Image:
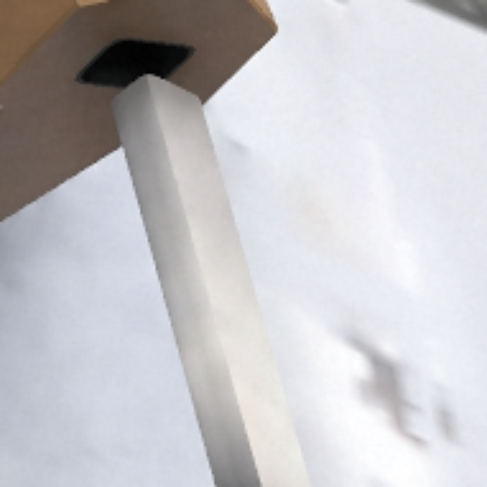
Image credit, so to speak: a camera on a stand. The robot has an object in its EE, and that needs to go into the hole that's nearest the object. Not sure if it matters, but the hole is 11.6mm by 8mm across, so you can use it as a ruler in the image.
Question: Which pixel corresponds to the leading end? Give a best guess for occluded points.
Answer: [154, 98]
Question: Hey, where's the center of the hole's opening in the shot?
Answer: [135, 64]
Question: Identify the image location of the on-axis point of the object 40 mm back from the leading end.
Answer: [231, 369]
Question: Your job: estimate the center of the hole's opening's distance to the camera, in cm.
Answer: 65.7 cm
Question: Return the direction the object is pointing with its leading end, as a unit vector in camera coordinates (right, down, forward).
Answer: [-0.24, -0.70, 0.67]
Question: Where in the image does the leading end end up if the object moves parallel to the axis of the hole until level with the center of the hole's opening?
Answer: [142, 69]
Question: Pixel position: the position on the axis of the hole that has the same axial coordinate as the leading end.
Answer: [147, 93]
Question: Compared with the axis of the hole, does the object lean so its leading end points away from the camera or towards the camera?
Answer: away
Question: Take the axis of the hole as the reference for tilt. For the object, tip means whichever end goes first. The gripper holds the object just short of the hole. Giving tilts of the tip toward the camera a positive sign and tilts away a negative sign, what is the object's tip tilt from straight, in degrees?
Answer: -13°
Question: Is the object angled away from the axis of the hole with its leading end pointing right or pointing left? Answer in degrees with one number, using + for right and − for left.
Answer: 5
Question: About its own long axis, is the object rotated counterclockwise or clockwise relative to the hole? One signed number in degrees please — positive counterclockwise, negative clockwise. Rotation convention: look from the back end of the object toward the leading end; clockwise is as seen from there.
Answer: -11
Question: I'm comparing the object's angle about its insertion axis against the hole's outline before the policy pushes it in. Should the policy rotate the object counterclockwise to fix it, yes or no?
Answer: Yes.
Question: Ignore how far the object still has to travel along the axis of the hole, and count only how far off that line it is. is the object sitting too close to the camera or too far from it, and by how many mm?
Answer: too far from the camera, 1.6 mm
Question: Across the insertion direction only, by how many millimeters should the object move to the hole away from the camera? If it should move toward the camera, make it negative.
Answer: -1.6 mm
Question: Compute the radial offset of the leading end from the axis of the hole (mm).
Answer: 1.7 mm
